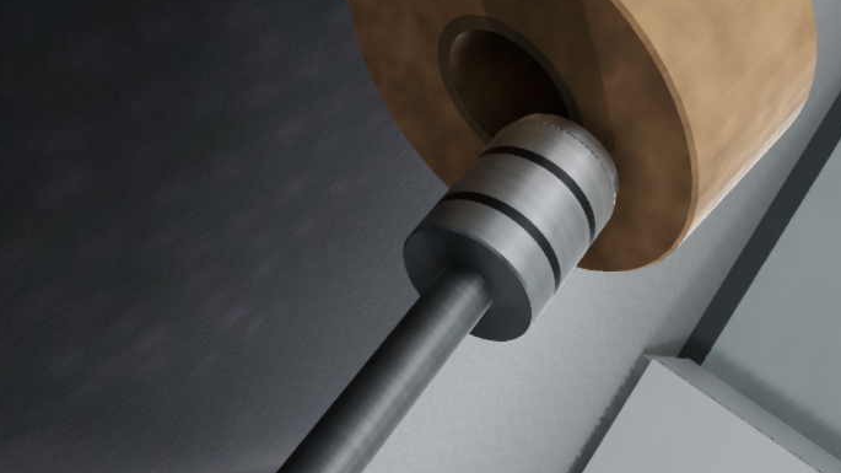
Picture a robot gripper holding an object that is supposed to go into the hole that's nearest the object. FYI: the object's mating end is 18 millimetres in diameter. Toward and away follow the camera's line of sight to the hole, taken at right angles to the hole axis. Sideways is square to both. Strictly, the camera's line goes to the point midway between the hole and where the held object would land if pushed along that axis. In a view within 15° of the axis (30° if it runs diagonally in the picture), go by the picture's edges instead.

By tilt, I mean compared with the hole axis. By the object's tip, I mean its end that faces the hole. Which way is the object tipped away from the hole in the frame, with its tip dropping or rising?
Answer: rising
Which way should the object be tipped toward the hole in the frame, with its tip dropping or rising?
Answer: dropping
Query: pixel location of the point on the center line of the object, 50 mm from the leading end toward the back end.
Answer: (334, 454)
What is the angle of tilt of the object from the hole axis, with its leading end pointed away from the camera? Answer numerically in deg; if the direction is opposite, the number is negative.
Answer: +8
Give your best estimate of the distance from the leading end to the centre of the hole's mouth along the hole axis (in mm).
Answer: 2.6 mm
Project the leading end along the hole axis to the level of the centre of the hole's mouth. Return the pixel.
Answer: (576, 151)
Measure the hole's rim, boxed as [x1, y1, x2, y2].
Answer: [449, 29, 570, 161]
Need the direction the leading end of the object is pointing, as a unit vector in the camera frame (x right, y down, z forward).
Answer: [0.45, -0.58, 0.68]
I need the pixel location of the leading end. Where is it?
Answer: (563, 163)
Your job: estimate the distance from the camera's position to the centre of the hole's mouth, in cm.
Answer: 16.9 cm
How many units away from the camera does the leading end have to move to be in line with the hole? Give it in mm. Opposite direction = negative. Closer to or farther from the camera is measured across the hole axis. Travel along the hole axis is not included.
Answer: +3.4
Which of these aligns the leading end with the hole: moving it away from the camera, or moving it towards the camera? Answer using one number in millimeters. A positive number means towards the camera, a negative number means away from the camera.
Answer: -3.4
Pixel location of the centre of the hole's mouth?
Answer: (508, 97)
